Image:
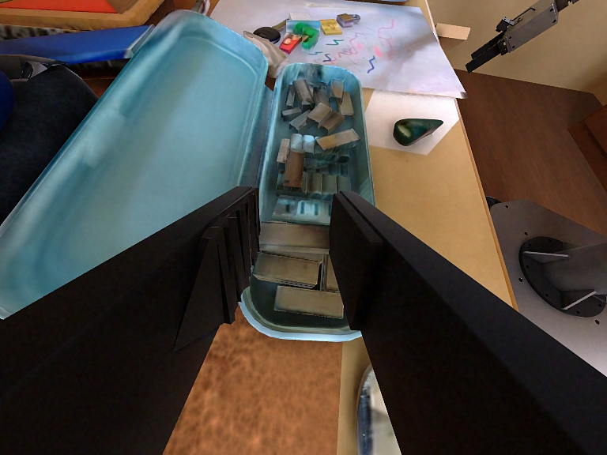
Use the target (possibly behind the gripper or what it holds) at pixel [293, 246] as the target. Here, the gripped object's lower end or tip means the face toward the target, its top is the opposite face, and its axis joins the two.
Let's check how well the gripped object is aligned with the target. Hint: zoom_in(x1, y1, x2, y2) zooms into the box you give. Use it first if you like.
zoom_in(230, 160, 360, 290)
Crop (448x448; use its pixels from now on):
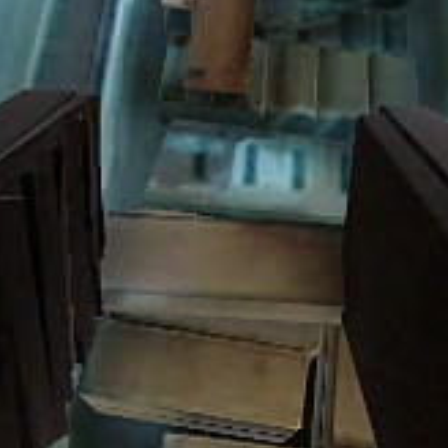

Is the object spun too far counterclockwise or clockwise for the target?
Counterclockwise

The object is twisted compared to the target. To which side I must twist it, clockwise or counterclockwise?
Clockwise

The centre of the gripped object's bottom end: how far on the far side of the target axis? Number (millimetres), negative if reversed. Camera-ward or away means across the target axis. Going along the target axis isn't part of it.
0

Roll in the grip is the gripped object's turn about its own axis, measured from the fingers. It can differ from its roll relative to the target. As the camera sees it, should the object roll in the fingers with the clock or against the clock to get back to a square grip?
against the clock

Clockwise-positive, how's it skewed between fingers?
+2°
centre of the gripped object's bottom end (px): (224, 277)
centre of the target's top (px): (219, 298)
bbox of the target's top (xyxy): [104, 245, 329, 353]
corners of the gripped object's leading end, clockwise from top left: (114, 233), (338, 247), (340, 324), (101, 309)
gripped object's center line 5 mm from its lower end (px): (225, 262)
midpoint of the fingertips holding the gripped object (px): (226, 207)
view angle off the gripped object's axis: 25°
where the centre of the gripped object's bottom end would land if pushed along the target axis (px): (222, 296)
